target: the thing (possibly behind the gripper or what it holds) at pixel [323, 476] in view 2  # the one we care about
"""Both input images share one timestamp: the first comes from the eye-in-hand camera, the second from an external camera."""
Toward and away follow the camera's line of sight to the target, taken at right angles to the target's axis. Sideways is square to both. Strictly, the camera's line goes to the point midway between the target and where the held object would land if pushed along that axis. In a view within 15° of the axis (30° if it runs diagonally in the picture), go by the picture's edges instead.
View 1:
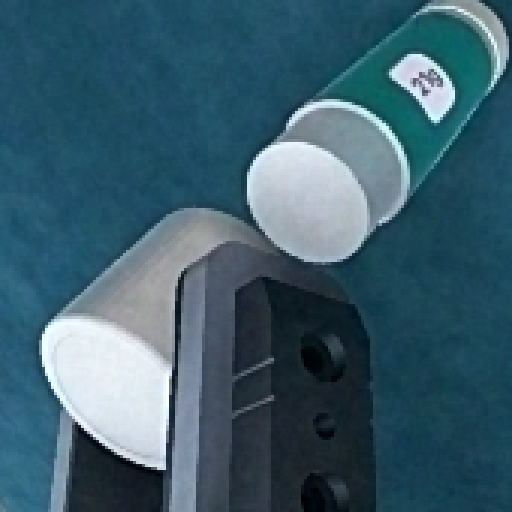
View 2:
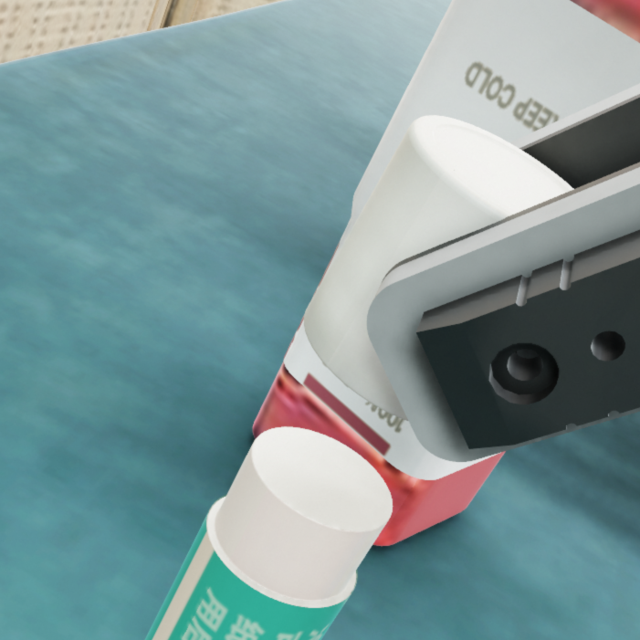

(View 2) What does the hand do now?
Tilt the held cap's rear end 3 degrees to the left, pivoting on its leading end. Move the held cap 3 mm further from the camera. Then slide it straight on.
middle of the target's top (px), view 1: (305, 204)
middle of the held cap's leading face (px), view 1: (223, 282)
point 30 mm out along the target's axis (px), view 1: (201, 306)
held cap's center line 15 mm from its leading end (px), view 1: (165, 346)
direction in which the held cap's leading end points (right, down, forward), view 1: [0.50, -0.44, 0.75]
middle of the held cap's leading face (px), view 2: (392, 361)
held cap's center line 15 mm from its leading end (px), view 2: (457, 260)
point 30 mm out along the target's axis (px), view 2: (426, 294)
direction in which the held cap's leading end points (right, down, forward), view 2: [-0.41, 0.65, 0.63]
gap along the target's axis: 21 mm
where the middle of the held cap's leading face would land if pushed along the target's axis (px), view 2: (320, 486)
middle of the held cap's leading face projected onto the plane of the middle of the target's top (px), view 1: (294, 213)
